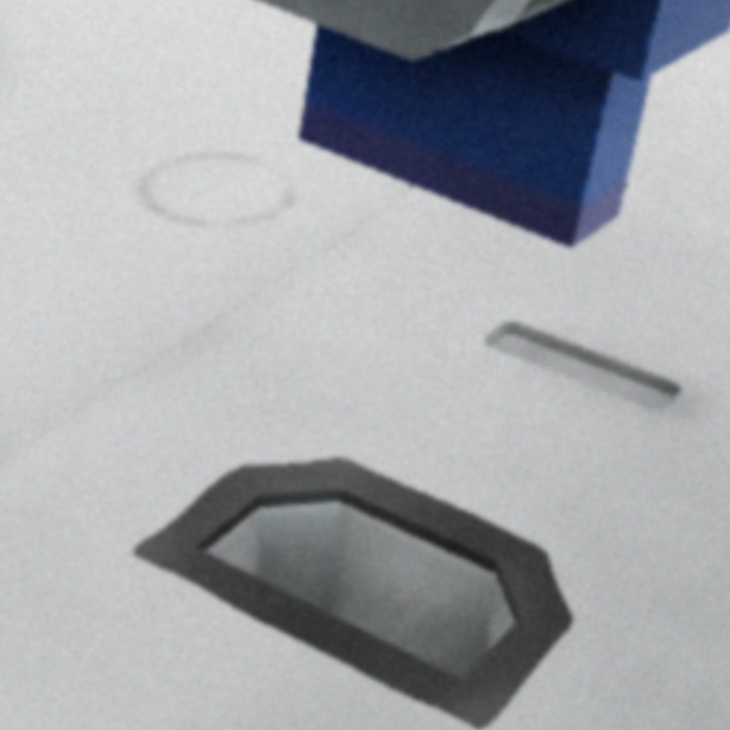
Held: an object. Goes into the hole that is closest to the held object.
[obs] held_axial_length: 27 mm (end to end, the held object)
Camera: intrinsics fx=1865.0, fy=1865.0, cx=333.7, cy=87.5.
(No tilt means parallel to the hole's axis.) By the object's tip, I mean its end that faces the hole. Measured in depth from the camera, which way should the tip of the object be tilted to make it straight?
Away from the camera

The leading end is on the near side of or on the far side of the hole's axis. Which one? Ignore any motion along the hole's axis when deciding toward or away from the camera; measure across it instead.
Far side

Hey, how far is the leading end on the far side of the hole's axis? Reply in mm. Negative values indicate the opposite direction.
2.4

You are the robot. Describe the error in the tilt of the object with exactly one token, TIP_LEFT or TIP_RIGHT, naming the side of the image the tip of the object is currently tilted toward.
TIP_LEFT
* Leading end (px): (464, 172)
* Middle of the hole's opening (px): (371, 566)
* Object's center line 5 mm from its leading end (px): (481, 87)
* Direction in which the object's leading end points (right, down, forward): [-0.16, 0.92, 0.35]
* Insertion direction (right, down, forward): [-0.05, 0.91, 0.41]
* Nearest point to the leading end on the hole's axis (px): (396, 187)
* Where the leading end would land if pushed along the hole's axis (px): (433, 545)
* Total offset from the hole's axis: 4.3 mm
